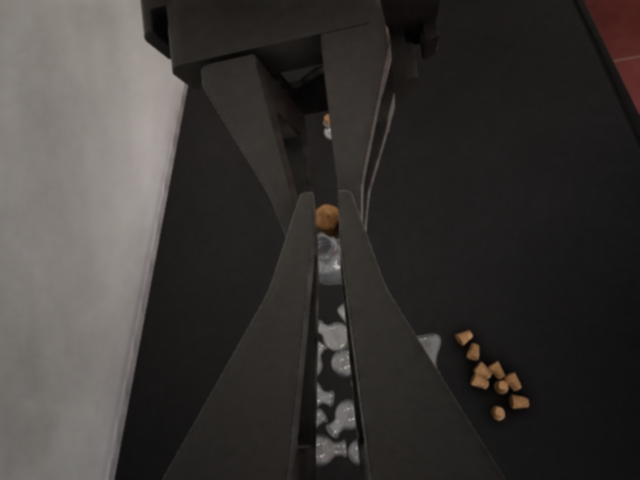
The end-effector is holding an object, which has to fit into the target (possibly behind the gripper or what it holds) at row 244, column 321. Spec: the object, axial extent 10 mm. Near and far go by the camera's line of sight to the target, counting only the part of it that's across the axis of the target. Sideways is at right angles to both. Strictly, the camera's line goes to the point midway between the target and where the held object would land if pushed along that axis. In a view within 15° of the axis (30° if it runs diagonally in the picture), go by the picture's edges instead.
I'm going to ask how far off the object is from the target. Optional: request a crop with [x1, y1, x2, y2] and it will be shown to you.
[290, 190, 390, 290]
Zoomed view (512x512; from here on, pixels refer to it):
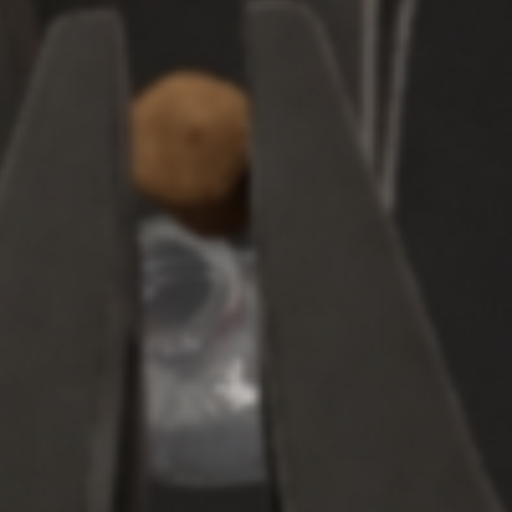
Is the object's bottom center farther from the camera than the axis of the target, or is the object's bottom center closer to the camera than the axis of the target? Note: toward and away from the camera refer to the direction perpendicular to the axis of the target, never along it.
closer
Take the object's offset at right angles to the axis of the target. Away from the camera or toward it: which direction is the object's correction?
Away from the camera.
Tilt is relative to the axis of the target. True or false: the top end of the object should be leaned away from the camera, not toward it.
True
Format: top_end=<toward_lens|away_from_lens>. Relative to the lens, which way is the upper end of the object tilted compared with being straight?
top_end=toward_lens
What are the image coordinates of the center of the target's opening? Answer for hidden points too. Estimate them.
(160, 281)
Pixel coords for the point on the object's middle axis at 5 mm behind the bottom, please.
(203, 169)
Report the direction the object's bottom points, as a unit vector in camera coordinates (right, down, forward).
[0.23, 0.32, 0.92]
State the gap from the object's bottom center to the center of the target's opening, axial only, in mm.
19.2
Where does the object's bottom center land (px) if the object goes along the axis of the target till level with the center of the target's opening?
(282, 338)
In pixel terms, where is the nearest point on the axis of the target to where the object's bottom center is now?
(86, 141)
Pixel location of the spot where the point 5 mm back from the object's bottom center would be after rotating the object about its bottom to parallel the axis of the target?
(203, 159)
